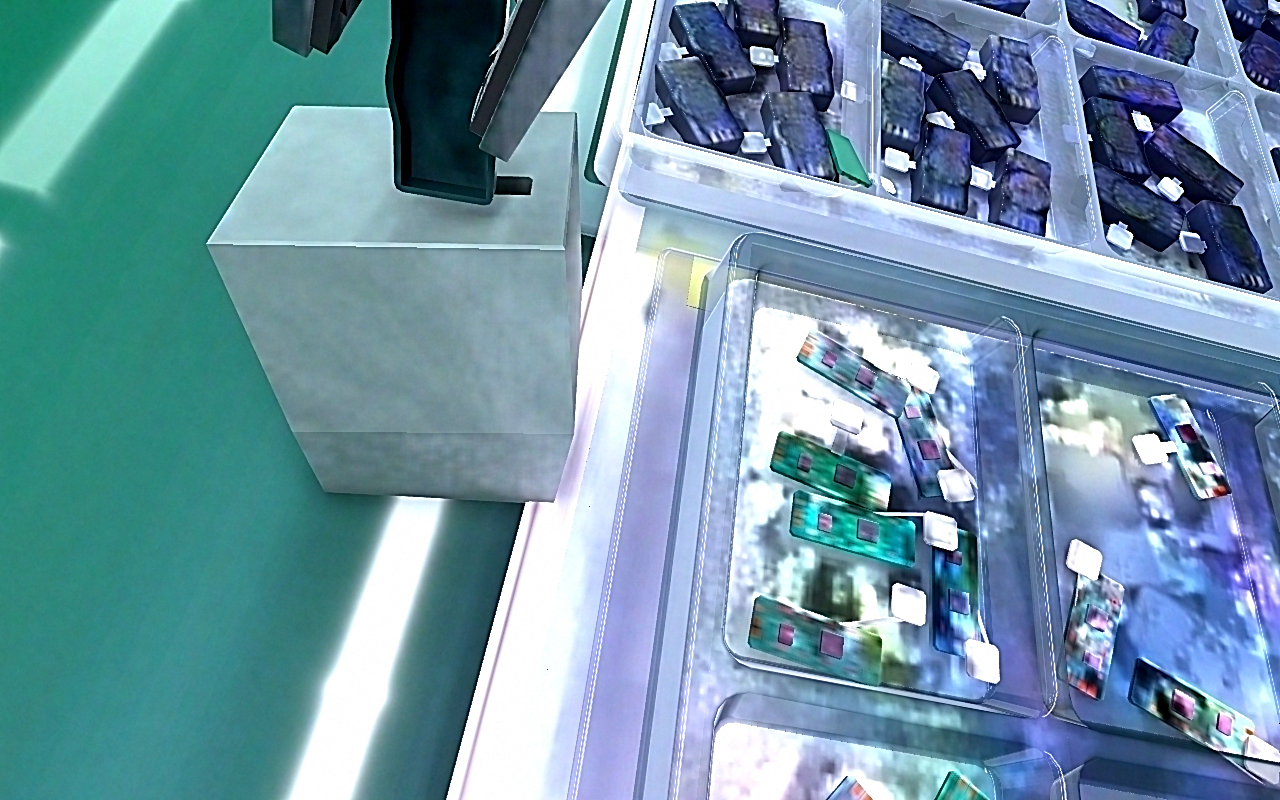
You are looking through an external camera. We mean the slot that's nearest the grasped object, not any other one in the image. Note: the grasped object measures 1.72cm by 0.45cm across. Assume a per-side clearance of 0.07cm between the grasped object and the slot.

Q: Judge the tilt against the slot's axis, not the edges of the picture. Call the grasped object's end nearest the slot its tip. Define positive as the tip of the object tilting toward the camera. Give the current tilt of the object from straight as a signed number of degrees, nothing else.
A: 4

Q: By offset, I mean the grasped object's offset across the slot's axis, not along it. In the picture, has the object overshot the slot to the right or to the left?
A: It has overshot to the left.

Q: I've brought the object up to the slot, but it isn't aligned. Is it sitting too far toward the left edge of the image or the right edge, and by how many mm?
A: The left edge, 5.2 mm

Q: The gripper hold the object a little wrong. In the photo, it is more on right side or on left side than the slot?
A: Left side

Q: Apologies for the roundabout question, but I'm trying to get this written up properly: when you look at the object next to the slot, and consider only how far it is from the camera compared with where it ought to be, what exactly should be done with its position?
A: Move it farther from the camera

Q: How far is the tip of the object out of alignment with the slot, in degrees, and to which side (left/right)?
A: 10 degrees, left
